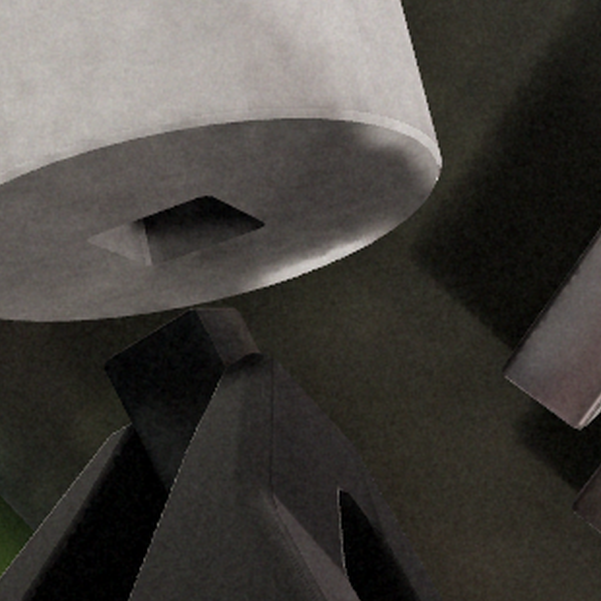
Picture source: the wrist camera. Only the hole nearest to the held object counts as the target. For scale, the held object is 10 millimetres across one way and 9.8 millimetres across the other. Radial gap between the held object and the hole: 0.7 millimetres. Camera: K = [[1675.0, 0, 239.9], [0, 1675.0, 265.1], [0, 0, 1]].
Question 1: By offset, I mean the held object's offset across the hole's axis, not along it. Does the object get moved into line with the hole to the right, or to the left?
right

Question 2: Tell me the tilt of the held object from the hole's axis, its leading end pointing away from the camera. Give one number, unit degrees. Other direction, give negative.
-5
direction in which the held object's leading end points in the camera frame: [-0.46, -0.87, 0.19]
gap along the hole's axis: 5.7 mm
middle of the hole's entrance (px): (178,232)

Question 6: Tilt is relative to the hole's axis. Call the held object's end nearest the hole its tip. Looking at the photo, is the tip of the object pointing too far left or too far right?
It's pointing too far left.

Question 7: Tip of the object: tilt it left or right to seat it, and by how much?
Right by 16°
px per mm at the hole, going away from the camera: 4.0
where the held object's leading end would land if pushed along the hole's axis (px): (156,269)
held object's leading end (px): (169,332)

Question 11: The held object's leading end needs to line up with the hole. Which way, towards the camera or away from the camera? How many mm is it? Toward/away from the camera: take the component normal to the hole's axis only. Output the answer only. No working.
towards, 8.4 mm
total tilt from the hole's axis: 16°
